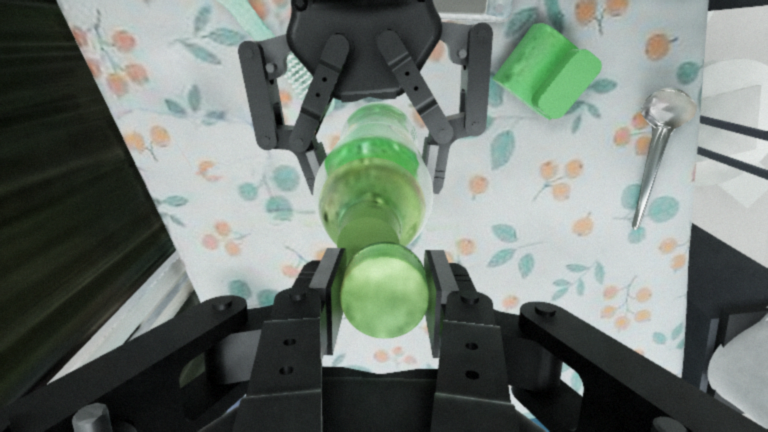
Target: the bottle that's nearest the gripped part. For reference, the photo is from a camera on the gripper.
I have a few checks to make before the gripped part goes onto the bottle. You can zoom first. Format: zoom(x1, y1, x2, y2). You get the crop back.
zoom(300, 180, 460, 340)
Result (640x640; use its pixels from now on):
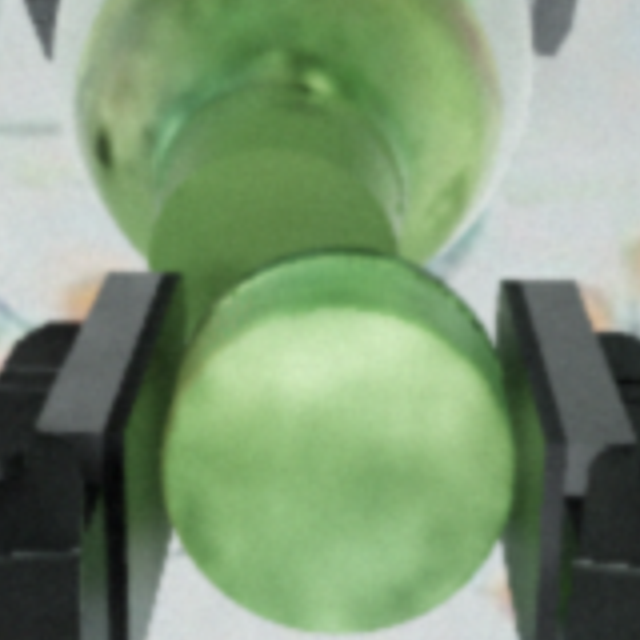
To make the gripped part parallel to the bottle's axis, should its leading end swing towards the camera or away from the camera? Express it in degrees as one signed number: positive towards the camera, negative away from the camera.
10
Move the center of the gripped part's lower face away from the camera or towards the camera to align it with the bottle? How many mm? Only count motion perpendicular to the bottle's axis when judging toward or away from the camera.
5.5 mm towards
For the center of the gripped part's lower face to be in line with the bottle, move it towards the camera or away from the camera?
Towards
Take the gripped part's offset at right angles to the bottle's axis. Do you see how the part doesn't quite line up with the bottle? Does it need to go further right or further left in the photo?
It needs to go further left.
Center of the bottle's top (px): [273, 265]
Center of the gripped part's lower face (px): [340, 403]
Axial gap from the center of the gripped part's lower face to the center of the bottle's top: 16.2 mm
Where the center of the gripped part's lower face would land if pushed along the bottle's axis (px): [342, 318]
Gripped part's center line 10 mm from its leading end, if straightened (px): [338, 463]
